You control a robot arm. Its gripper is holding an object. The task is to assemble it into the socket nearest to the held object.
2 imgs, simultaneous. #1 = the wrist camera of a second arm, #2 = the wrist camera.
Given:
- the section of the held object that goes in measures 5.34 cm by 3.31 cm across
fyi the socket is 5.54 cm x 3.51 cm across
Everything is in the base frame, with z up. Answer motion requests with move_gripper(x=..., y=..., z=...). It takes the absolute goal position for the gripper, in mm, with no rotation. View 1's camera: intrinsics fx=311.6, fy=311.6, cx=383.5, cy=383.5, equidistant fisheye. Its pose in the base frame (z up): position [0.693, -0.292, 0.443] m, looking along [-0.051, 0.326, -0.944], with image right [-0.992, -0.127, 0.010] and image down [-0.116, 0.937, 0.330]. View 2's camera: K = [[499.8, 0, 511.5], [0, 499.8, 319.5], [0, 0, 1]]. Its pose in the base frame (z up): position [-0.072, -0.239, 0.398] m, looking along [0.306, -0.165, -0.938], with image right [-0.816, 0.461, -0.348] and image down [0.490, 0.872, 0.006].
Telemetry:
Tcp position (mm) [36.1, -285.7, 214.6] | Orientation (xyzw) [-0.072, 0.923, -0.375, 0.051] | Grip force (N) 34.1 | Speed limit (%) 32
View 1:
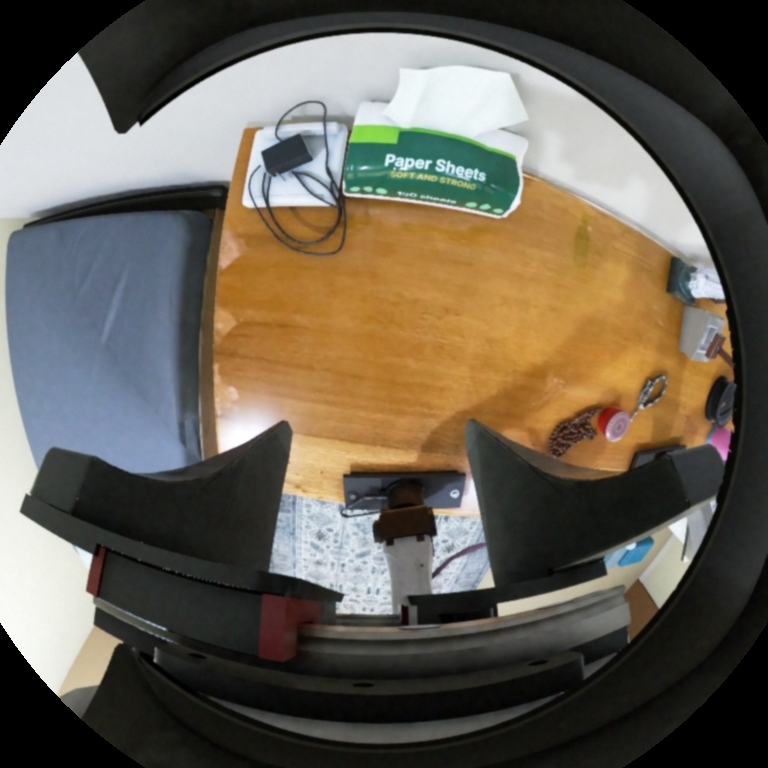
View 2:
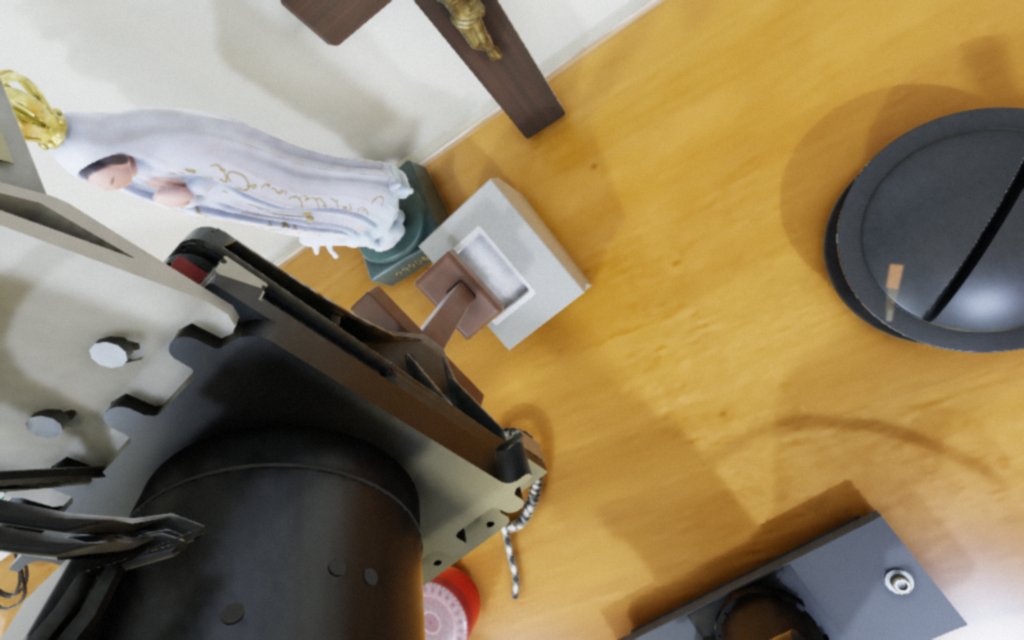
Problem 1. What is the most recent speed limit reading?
32%
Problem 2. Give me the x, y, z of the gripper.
[36.1, -285.7, 214.6]
